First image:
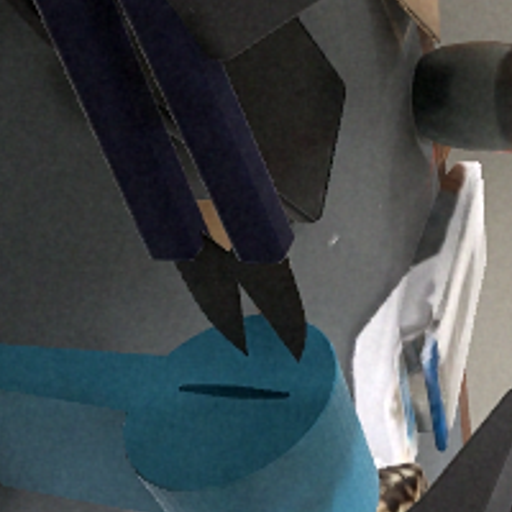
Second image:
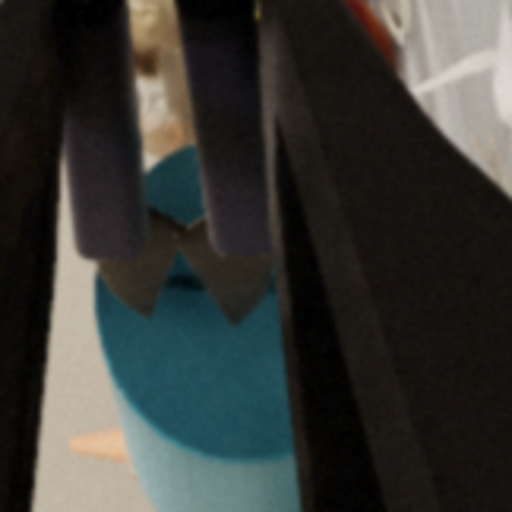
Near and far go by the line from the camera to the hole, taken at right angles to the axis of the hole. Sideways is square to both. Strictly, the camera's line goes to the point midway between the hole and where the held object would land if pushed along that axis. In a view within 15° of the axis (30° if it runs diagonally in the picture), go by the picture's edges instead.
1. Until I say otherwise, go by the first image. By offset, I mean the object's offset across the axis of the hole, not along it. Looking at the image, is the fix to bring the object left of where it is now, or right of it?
The fix is to bring it left.
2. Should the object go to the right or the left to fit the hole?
It should go to the left.
